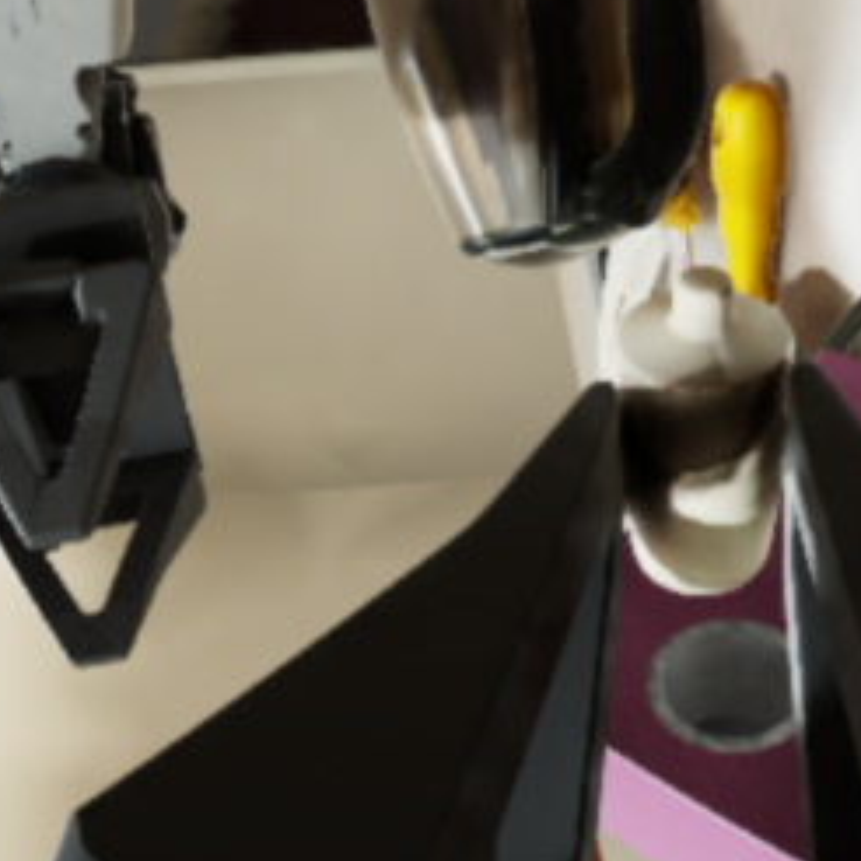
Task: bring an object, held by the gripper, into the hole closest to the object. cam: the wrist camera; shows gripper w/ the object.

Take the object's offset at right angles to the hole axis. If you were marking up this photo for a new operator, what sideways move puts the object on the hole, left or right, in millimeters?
Right, 5 mm

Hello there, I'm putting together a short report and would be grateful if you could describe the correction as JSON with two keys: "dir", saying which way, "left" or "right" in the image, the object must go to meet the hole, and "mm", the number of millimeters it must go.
{"dir": "right", "mm": 5}

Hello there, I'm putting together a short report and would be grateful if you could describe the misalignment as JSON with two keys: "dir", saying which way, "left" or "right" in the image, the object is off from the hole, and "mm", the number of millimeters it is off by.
{"dir": "left", "mm": 5}

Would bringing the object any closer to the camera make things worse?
Yes
